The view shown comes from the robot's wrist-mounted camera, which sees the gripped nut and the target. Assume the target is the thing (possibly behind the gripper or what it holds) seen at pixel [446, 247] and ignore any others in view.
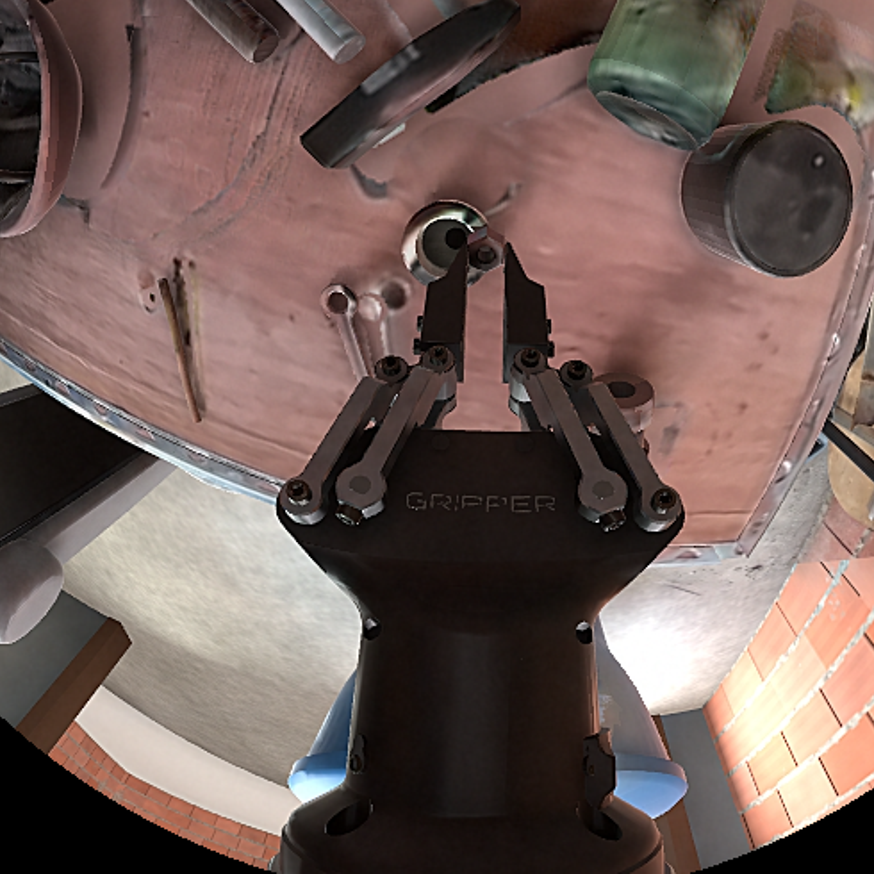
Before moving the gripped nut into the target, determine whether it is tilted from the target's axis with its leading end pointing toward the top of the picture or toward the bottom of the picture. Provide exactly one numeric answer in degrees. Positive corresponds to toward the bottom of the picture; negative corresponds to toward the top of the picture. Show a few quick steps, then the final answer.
Leading end at (485, 244)
10 mm back along its center line: (485, 255)
If it were straight, that would be at (485, 248)
The difference has a component of 7.5 px toward the bottom of the picture
At about 2.62 px/mm, that's 7.5 / 2.62 = 2.9 mm
Its rear end leans asin(2.9 / 10) = 17° that way, so its leading end points toward the top of the picture
Answer: -17

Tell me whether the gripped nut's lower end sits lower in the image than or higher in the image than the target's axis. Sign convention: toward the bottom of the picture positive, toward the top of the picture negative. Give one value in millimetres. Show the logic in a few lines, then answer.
Leading end at (485, 244), target at (446, 247)
Gap along the axis ≈ 5.4 mm
Pushed straight in, it lands at (486, 241)
Its miss has a component of 6.1 px toward the top of the picture
Scale that way ≈ 2.43 px/mm
Offset = 6.1 / 2.43 = 2.5 mm
Answer: -2.5

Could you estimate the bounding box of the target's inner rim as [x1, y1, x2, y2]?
[416, 216, 477, 277]

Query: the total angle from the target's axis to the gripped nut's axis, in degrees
17
